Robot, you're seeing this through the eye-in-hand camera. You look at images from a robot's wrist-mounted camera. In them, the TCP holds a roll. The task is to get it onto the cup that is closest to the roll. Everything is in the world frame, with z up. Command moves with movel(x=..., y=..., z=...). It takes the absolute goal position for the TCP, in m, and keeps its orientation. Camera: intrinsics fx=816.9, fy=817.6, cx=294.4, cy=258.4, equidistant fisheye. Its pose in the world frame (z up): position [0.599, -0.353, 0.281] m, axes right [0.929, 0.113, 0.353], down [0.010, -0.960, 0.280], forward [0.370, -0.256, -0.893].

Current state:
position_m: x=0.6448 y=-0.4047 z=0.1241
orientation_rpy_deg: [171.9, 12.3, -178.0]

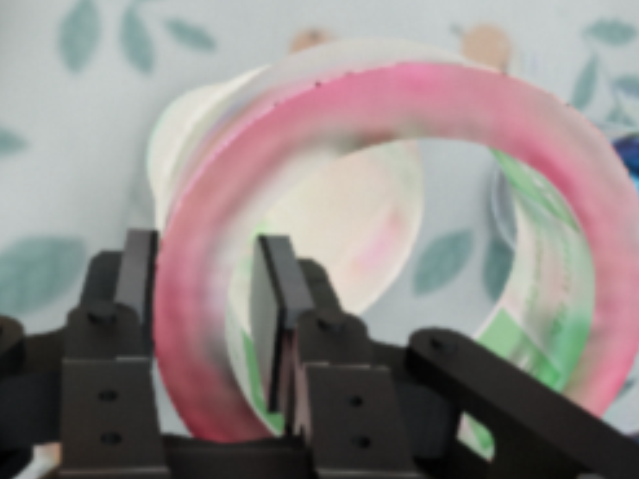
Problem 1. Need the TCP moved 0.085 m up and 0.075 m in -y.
movel(x=0.6448, y=-0.4797, z=0.2091)
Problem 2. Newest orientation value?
[171.9, 12.3, -178.0]
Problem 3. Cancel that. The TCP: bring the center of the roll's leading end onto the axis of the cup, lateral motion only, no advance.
movel(x=0.6327, y=-0.3990, z=0.1241)
